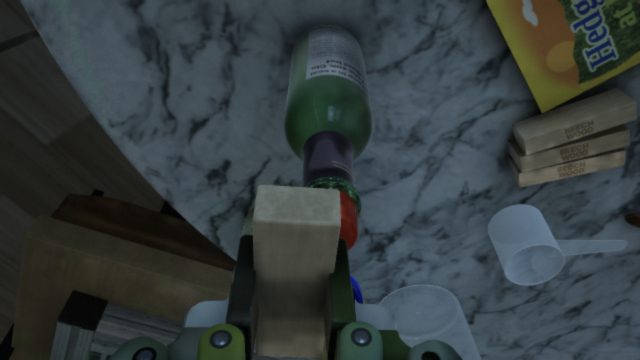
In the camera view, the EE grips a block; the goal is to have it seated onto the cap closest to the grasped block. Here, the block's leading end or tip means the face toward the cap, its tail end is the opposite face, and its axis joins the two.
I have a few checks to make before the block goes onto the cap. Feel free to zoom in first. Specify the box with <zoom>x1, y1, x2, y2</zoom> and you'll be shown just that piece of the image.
<zoom>170, 100, 410, 340</zoom>
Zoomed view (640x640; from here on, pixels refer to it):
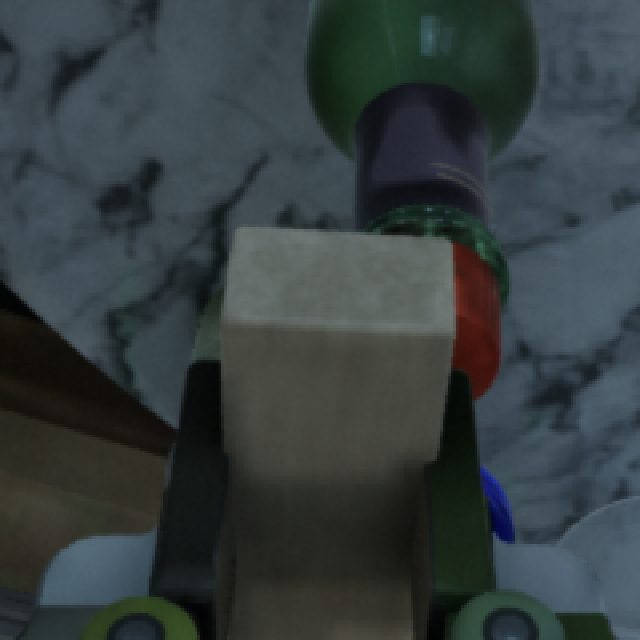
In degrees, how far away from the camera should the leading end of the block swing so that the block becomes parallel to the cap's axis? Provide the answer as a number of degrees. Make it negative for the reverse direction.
5
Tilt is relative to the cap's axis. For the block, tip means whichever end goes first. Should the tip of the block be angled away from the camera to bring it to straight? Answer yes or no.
yes
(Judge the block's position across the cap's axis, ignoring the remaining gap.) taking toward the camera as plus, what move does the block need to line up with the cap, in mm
-8 mm
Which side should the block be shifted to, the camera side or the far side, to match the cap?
The far side, 8 mm.
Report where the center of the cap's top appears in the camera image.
[426, 364]
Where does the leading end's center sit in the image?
[332, 434]
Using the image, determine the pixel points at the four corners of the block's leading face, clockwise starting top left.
[234, 221], [454, 231], [405, 593], [240, 587]
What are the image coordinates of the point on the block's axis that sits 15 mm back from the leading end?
[328, 529]
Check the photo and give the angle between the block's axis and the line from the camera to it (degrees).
51 degrees
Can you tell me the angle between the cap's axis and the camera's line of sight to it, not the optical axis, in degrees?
43 degrees
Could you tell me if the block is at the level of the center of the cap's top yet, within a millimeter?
no
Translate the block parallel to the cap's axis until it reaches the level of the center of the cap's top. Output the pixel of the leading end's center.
[339, 323]
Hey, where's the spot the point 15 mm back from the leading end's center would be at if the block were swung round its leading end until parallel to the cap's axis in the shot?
[327, 522]
